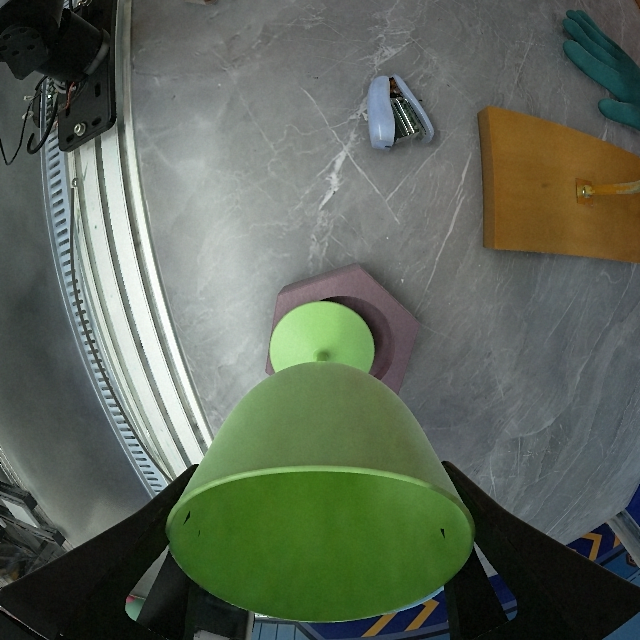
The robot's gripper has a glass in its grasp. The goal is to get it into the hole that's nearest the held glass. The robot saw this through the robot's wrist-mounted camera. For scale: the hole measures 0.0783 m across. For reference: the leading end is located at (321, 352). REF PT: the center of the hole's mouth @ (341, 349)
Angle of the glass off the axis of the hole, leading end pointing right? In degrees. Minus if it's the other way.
-1
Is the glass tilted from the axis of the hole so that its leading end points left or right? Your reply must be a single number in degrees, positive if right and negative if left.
-1
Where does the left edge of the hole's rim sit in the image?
(287, 351)
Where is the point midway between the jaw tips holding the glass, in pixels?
(320, 481)
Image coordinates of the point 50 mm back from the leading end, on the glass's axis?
(321, 384)
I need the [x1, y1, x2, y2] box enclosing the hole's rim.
[287, 295, 395, 396]
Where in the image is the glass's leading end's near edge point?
(319, 300)
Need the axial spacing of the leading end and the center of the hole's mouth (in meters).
0.002 m
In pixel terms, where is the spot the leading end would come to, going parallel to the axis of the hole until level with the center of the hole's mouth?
(322, 351)
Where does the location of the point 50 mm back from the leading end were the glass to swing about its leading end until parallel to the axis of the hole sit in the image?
(320, 385)
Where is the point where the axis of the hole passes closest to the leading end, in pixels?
(341, 350)
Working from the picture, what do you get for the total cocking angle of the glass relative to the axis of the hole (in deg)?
1°
